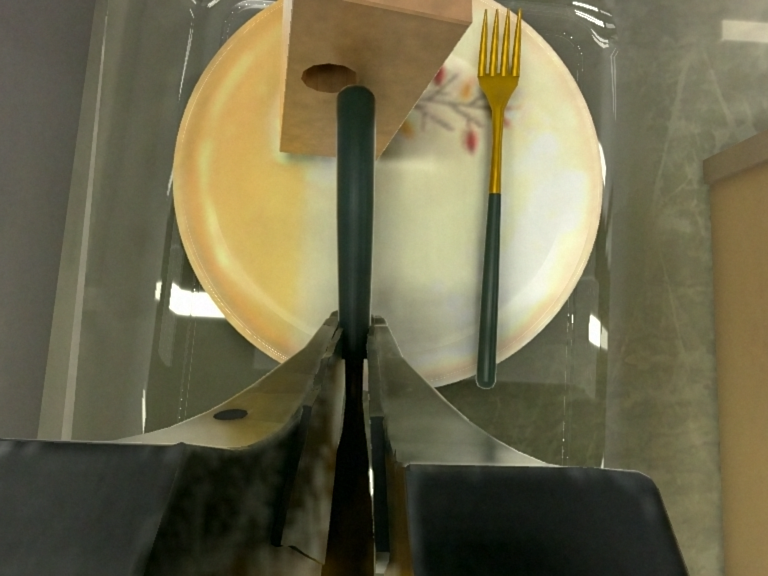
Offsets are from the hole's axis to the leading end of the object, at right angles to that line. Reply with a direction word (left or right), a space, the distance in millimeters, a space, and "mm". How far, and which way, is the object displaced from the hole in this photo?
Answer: right 8.6 mm

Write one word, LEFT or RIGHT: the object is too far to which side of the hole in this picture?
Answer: RIGHT

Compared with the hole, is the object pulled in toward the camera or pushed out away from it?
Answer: Pushed out

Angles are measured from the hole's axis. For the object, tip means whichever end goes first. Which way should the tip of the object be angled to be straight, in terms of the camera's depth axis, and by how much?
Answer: Toward the camera, 3°

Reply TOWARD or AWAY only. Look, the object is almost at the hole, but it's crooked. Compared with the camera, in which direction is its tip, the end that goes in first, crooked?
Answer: AWAY
